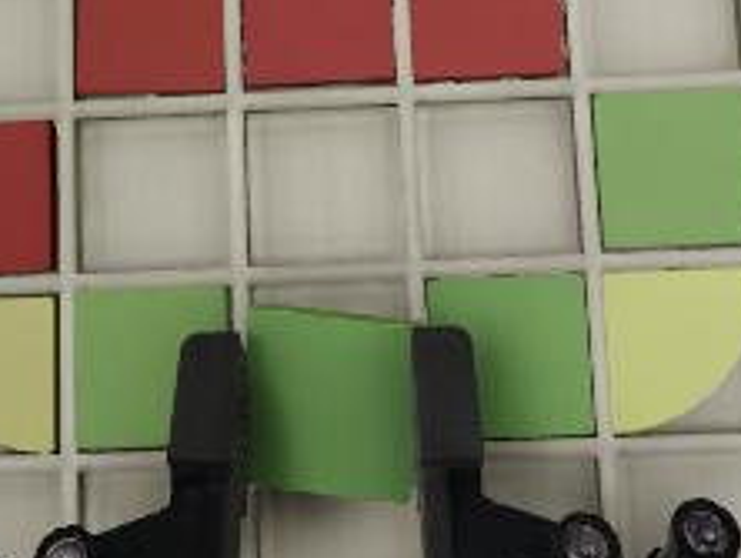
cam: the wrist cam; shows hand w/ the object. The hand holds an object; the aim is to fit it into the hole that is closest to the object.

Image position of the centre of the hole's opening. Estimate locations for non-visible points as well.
(330, 363)

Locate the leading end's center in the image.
(331, 398)

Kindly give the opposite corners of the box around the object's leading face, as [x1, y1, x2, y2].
[234, 301, 430, 493]

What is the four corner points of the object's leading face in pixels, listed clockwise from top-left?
(252, 301), (430, 322), (408, 493), (234, 472)

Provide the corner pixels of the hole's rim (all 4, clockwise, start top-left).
(247, 284), (408, 277), (416, 444), (252, 449)

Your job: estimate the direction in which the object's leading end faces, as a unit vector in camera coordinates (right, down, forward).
[0.03, -0.09, 1.00]

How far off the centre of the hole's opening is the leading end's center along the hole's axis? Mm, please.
Can't tell exactly from nearly end-on: about 5 to 22 mm. A side view would settle it.

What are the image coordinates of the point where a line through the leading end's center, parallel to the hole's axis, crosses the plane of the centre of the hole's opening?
(336, 380)

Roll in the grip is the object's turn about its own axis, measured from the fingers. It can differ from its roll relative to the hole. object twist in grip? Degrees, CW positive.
+9°

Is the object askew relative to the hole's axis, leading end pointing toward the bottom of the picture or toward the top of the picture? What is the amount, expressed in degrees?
Hard to tell from this view: somewhere between 36 deg up and 3 deg up. I'd look again from closer, or from another side.

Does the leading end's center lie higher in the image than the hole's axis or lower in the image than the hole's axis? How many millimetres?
lower, 2.8 mm

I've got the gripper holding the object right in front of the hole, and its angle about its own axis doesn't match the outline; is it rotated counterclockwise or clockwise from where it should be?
It's rotated 9° clockwise from where it should be.

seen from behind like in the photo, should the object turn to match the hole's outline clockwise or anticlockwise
anticlockwise

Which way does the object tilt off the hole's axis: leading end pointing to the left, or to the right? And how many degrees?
Hard to tell from this view: somewhere between 29 deg left and 6 deg right. A closer look or another angle would help.
